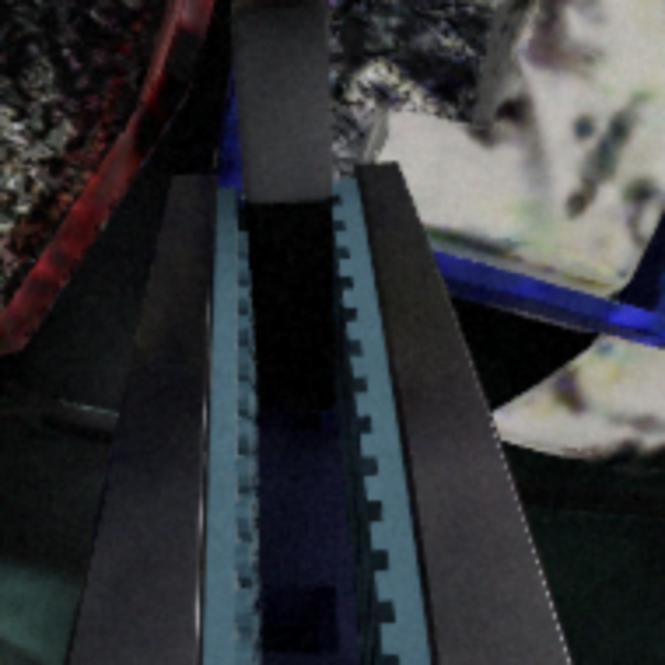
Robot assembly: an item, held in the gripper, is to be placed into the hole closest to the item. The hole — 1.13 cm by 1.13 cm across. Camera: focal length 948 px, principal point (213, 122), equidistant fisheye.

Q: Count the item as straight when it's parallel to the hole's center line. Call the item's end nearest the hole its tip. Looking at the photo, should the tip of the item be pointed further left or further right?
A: It should be pointed further left.
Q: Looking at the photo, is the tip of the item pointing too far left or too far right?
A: It's pointing too far right.
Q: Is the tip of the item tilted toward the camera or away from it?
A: toward
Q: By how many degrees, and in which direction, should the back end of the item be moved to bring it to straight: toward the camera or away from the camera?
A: 13.0°, toward the camera
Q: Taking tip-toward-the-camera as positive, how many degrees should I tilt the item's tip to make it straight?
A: -13.0 degrees
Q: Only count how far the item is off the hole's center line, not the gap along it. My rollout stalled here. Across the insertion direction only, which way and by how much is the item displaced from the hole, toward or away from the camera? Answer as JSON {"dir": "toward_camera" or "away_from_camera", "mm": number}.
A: {"dir": "toward_camera", "mm": 2}
